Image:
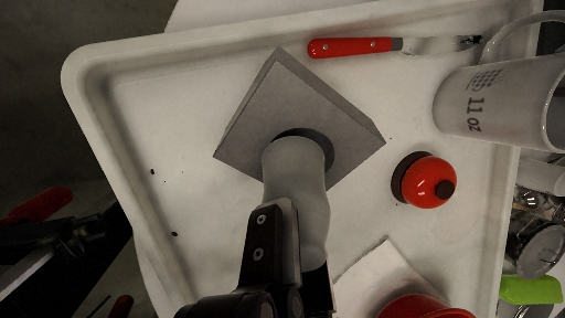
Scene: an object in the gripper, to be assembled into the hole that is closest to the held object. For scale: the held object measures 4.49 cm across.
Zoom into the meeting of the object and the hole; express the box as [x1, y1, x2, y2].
[230, 100, 360, 230]
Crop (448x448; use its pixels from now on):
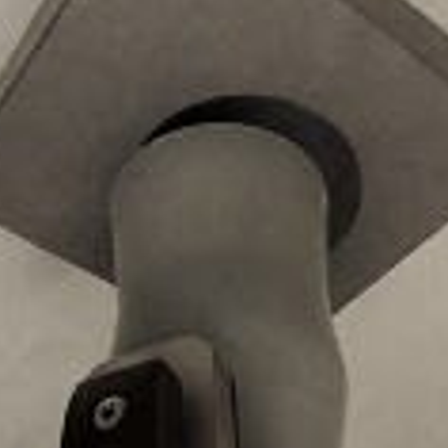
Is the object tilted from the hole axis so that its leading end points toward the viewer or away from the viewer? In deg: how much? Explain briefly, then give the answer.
If it were straight, the object would be seen about 38° from end-on
It's seen about 42° from end-on
Its tail end leans 42 - 38 = 4° away from the viewer, so its leading end points toward the viewer
Answer: 4° toward
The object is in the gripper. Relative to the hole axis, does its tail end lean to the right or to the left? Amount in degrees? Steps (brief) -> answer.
Leading end at [218, 212]
30 mm back along its center line: [223, 327]
If it were straight, that would be at [219, 319]
The difference has a component of 3.5 px to the right
At about 5.69 px/mm, that's 3.5 / 5.69 = 0.6 mm
Its tail end leans asin(0.6 / 30) = 1° that way, so its leading end points to the left
Answer: 1° right
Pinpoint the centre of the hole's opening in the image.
[243, 199]
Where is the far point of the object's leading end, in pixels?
[221, 285]
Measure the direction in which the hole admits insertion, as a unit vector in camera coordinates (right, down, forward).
[0.04, -0.61, 0.79]
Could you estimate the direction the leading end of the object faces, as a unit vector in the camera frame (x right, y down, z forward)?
[0.01, -0.66, 0.75]
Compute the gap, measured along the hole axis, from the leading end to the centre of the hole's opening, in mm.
2.3
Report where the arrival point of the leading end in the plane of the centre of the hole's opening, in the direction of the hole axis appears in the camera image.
[218, 205]
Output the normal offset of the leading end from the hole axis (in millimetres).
5.4
